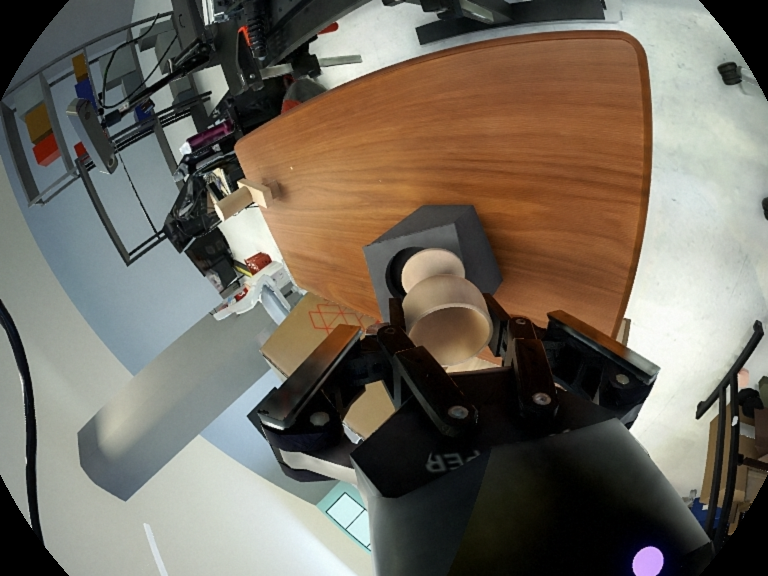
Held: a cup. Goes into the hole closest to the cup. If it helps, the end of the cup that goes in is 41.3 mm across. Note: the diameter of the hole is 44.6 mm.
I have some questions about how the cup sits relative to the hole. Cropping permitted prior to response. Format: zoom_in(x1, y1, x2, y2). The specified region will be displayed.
zoom_in(340, 160, 530, 350)
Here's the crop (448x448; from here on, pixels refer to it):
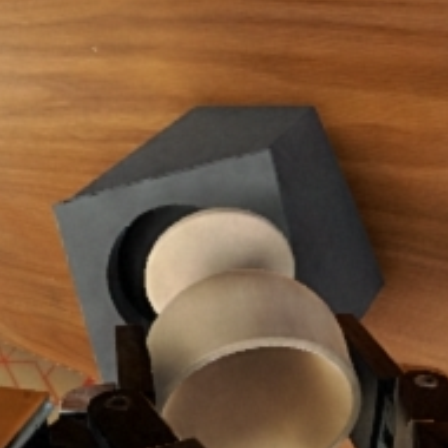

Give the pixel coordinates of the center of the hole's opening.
(178, 277)

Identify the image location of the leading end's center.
(219, 270)

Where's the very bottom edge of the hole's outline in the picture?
(177, 347)

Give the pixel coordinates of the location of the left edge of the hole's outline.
(106, 274)

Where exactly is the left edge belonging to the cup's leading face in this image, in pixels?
(144, 275)

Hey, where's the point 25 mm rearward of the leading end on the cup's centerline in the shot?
(233, 327)

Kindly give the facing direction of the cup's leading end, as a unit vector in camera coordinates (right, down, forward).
[-0.02, -0.59, 0.80]

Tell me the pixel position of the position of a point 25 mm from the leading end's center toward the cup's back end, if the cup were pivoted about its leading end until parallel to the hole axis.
(216, 288)

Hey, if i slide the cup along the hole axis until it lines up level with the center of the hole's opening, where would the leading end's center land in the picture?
(220, 260)

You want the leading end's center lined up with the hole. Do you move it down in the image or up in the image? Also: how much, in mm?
6 mm down

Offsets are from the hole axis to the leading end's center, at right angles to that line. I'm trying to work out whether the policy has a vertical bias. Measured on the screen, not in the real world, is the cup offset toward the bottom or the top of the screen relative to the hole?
Top

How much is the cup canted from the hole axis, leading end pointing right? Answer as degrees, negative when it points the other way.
-11

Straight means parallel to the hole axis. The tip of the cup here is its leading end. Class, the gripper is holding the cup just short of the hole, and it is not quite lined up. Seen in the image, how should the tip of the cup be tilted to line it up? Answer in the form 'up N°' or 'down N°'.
down 23°

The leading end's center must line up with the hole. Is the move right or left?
Left

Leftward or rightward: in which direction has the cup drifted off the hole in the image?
Rightward
